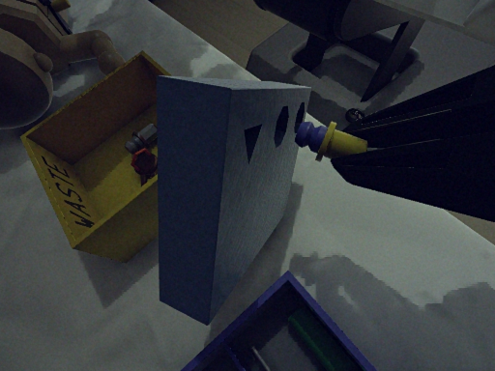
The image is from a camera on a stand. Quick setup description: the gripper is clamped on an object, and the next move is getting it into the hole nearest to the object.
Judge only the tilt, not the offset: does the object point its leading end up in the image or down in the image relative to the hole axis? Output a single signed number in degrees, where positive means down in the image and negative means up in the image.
-8

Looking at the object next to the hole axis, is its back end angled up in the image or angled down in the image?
Down

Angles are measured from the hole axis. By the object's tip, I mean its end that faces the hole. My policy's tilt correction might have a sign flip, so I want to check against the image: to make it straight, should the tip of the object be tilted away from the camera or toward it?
The tip should be tilted away from the camera.

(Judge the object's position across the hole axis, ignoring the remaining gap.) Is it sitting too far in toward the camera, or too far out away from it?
Too far out away from it

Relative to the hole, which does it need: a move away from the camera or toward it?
toward
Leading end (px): (298, 132)
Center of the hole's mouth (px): (281, 126)
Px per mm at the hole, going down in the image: 2.1
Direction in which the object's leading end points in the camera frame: [-0.90, -0.38, 0.20]
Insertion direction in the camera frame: [-0.90, -0.27, 0.33]

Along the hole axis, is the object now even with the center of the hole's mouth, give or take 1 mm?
No
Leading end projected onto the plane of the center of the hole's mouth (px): (284, 129)
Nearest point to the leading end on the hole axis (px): (295, 129)
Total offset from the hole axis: 0.70 cm
